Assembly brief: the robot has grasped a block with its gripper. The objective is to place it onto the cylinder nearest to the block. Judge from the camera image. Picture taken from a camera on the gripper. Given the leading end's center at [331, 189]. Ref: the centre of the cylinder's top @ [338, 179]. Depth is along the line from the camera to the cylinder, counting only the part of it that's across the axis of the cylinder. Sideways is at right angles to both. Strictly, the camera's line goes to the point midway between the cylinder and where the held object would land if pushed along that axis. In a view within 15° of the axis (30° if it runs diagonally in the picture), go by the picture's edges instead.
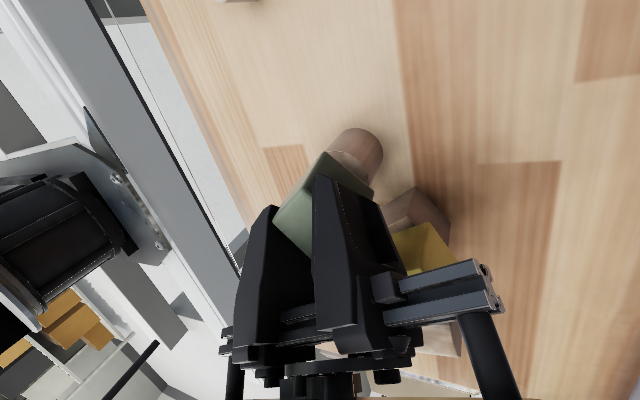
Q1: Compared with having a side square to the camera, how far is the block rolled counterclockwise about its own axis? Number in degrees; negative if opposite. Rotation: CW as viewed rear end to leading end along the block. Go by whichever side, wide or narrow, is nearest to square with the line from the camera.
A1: -19
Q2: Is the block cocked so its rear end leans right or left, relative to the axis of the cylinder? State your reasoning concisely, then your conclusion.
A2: Leading end at [331, 189]
10 mm back along its center line: [326, 203]
If it were straight, that would be at [323, 202]
The difference has a component of 3.4 px right
At about 2.44 px/mm, that's 3.4 / 2.44 = 1.4 mm
Its rear end leans asin(1.4 / 10) = 8° that way, so its leading end points left
=> right
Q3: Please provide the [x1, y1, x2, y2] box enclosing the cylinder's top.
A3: [311, 150, 368, 205]
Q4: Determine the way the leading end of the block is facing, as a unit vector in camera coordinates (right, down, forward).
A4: [0.27, -0.60, 0.76]
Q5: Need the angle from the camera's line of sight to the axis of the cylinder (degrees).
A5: 36
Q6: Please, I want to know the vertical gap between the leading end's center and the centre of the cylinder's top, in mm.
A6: 9.2
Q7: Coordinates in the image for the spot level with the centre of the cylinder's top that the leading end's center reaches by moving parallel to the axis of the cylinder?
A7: [339, 179]
